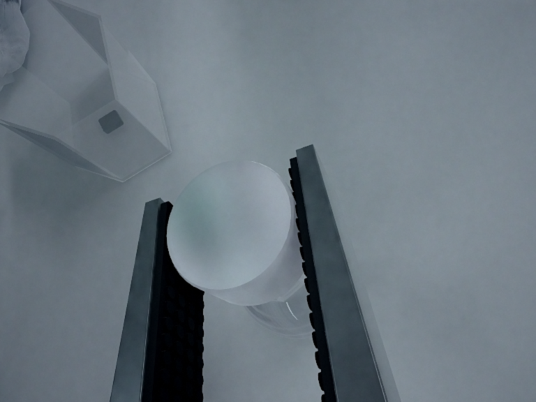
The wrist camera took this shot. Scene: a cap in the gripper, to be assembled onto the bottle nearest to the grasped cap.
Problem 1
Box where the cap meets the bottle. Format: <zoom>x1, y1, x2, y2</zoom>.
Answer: <zoom>150, 160, 380, 390</zoom>
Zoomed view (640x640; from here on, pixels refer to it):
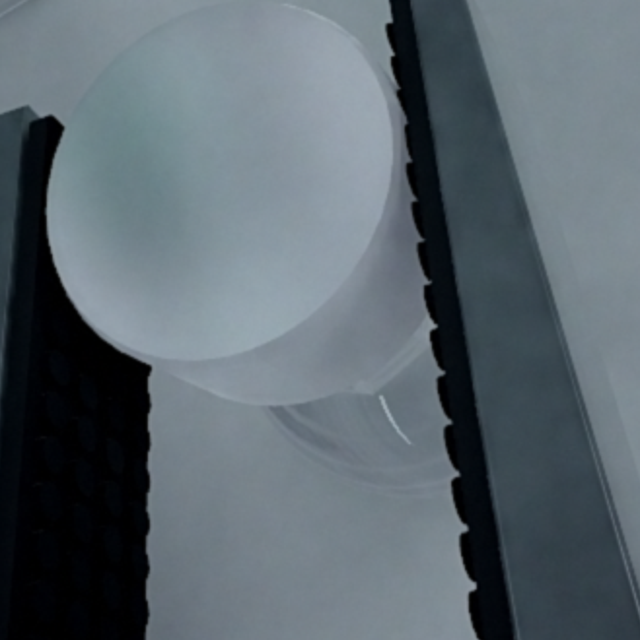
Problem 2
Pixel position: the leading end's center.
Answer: x=294, y=236
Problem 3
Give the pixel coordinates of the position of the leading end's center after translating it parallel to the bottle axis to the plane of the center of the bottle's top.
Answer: x=357, y=289
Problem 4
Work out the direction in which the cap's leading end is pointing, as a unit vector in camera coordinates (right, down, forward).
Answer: [0.35, 0.38, 0.86]
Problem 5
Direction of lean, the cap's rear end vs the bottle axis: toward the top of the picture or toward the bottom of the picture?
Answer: up
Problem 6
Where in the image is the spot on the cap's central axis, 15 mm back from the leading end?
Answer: x=229, y=184
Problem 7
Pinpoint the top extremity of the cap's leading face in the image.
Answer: x=305, y=80
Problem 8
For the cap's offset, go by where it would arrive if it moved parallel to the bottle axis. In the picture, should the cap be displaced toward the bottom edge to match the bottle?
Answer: No
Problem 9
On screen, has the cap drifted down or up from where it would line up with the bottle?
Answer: Down
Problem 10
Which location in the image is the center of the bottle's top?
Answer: x=322, y=283
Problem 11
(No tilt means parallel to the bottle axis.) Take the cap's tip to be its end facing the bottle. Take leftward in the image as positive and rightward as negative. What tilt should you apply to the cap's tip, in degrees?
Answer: 11°
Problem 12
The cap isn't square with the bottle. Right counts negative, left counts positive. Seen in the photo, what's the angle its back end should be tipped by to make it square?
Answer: -11°
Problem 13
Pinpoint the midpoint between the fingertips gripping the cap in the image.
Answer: x=259, y=125
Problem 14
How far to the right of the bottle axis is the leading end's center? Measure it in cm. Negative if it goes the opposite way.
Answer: 0.44
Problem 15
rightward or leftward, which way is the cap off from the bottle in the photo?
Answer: rightward
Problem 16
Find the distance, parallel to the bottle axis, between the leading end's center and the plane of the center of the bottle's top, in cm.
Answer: Can't tell exactly from nearly end-on: roughly 3.90 to 5.70 cm. A look from the side would help.
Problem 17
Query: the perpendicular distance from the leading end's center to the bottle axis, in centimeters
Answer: 0.45 cm
